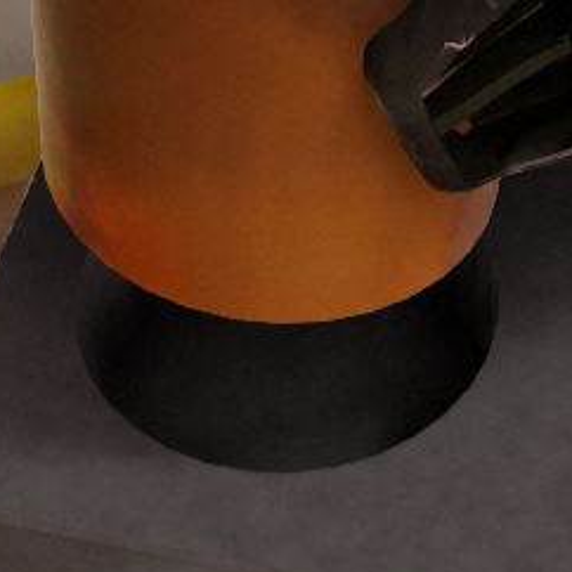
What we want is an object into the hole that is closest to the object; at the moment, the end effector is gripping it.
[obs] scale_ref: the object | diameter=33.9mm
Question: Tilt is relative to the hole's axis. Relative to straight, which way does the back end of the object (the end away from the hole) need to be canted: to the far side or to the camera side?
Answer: Camera side
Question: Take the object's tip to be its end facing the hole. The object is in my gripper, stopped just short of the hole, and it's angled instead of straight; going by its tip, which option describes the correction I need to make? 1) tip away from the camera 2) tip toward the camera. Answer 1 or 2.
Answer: 1
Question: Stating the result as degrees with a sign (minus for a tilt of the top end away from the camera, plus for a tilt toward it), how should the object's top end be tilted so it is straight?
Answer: +2.4°
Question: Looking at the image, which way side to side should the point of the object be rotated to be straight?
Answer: Right
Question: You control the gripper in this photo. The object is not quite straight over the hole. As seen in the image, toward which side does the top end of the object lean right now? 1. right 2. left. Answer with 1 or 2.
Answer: 1
